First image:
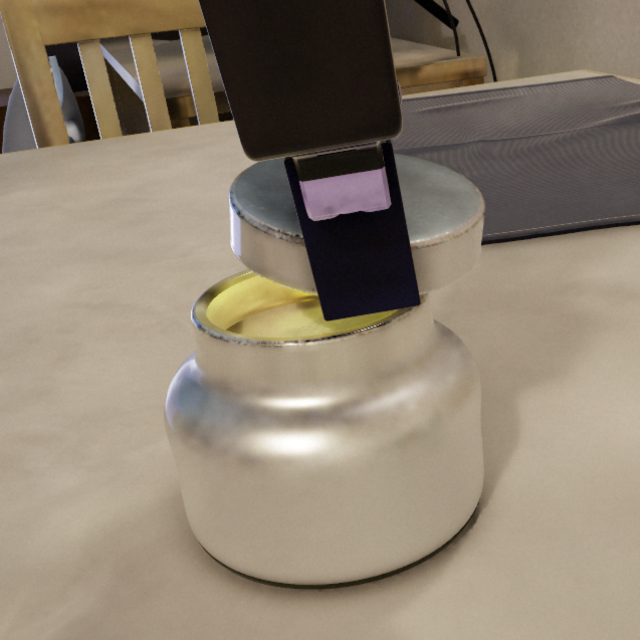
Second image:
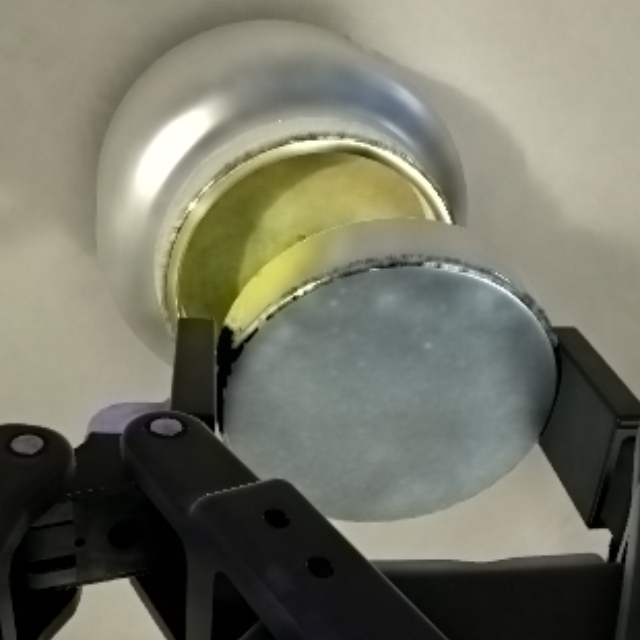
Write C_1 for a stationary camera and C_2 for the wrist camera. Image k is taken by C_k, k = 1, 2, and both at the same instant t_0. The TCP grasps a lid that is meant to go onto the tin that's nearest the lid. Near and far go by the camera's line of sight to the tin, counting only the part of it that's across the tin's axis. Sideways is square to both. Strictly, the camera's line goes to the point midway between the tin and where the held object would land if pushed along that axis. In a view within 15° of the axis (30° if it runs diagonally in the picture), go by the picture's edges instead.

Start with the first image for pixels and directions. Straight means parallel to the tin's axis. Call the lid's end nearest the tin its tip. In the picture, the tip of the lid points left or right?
left
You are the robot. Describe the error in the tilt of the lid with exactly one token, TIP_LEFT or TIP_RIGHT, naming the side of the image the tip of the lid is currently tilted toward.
TIP_LEFT
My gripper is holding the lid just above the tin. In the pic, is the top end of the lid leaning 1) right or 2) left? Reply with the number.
1
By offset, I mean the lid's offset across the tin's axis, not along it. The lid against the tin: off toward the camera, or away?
away
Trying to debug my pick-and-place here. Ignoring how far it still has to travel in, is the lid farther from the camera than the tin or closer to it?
Farther
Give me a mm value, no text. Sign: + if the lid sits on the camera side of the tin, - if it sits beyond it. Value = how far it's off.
-11.6
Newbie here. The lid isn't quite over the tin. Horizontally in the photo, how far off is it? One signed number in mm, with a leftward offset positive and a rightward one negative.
-13.2 mm
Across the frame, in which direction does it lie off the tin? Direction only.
right
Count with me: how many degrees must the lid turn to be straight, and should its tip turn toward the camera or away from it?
8.3 degrees, toward the camera.
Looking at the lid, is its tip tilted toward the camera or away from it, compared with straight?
away
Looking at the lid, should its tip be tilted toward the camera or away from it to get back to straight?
toward
